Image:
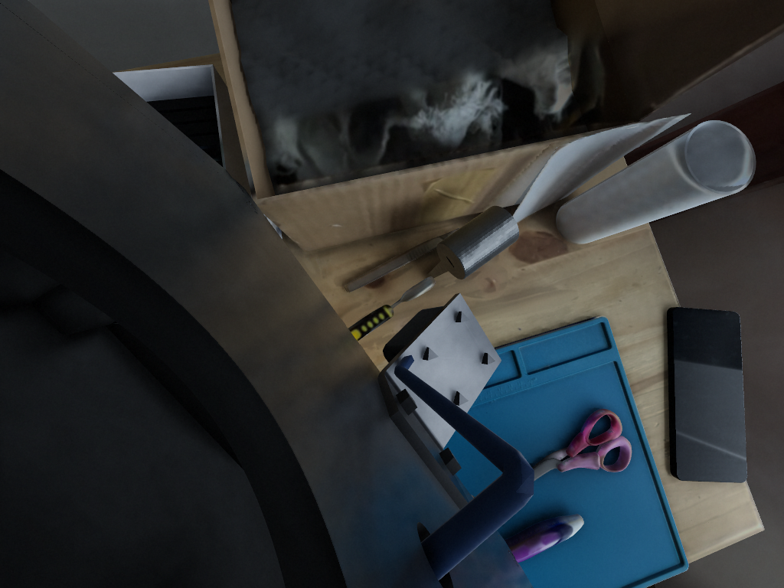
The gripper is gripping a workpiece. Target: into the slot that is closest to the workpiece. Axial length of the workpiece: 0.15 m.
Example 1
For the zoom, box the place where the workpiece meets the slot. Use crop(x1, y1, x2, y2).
crop(380, 240, 480, 340)
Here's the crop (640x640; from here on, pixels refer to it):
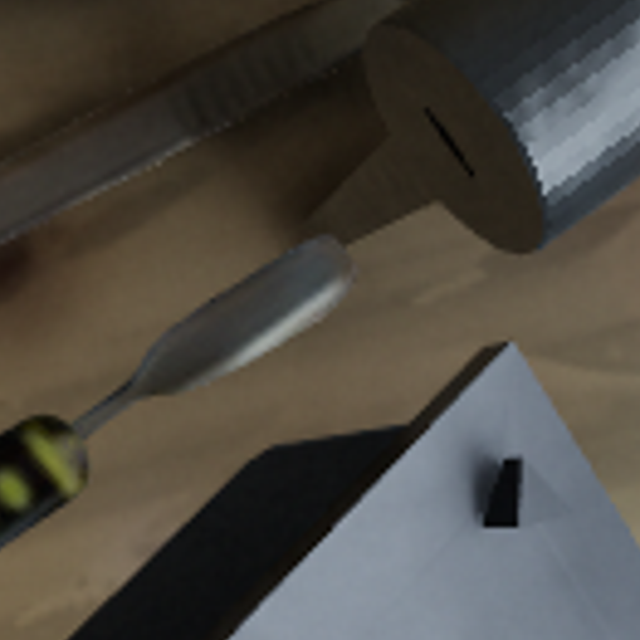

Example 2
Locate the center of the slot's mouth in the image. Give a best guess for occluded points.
x=449, y=141

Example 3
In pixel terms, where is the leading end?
x=348, y=251

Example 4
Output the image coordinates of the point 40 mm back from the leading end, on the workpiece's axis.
x=42, y=467

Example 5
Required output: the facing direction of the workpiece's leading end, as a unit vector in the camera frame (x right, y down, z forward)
[0.82, -0.57, 0.10]

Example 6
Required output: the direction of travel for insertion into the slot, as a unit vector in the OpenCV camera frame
[0.81, -0.57, 0.10]

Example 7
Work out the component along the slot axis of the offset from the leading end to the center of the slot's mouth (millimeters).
15 mm

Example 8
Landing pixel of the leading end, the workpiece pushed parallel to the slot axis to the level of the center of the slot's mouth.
x=457, y=173

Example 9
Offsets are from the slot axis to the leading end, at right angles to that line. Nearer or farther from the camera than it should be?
farther

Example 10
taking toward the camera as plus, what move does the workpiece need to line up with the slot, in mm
+4 mm

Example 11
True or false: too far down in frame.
True

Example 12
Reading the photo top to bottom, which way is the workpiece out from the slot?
Toward the bottom

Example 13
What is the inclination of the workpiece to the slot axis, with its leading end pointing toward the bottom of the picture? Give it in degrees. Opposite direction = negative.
0
